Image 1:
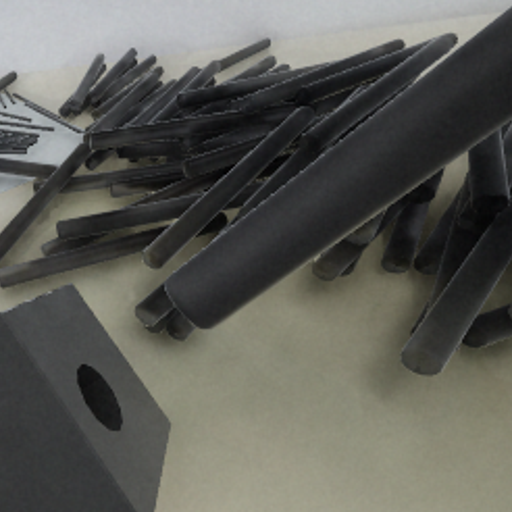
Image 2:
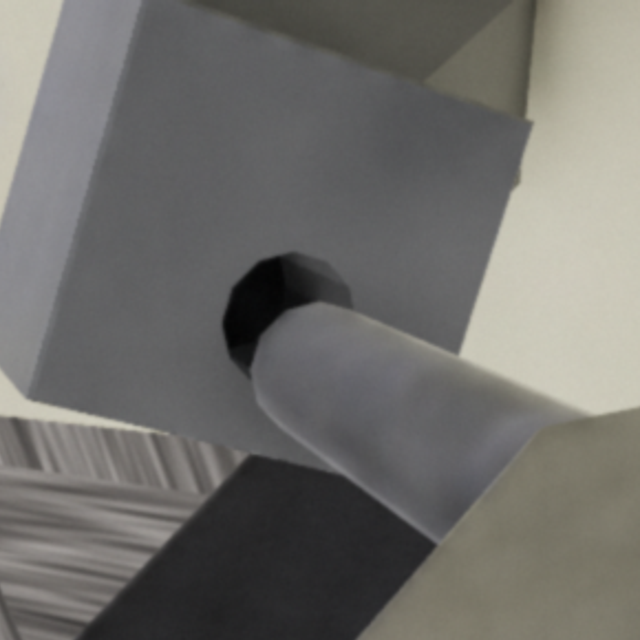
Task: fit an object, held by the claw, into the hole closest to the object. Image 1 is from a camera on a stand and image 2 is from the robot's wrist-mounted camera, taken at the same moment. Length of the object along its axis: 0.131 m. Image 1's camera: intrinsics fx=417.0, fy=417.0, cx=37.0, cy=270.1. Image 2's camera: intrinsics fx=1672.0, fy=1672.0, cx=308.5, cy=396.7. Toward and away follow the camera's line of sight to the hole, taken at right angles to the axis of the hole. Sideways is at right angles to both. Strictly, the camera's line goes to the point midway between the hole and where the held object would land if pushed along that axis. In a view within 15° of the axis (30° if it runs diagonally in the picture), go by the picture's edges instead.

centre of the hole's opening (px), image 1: (100, 396)
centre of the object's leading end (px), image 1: (181, 308)
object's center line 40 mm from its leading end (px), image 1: (422, 128)
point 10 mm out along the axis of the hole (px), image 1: (144, 370)
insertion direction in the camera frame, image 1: [-0.73, 0.57, 0.36]
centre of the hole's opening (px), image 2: (289, 322)
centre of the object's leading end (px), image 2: (311, 366)
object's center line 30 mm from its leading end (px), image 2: (441, 441)
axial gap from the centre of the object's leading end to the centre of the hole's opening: 22 mm
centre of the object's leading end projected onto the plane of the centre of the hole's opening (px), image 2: (231, 319)
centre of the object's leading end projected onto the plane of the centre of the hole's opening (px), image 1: (80, 372)

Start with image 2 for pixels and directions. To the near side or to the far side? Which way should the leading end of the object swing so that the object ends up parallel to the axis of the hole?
near side

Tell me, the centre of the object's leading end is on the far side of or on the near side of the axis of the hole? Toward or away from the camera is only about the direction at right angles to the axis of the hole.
near side

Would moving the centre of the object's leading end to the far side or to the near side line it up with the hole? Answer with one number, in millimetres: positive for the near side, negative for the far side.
-5

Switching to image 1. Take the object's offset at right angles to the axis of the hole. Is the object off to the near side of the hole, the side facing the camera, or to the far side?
near

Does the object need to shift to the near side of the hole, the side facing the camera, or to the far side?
far
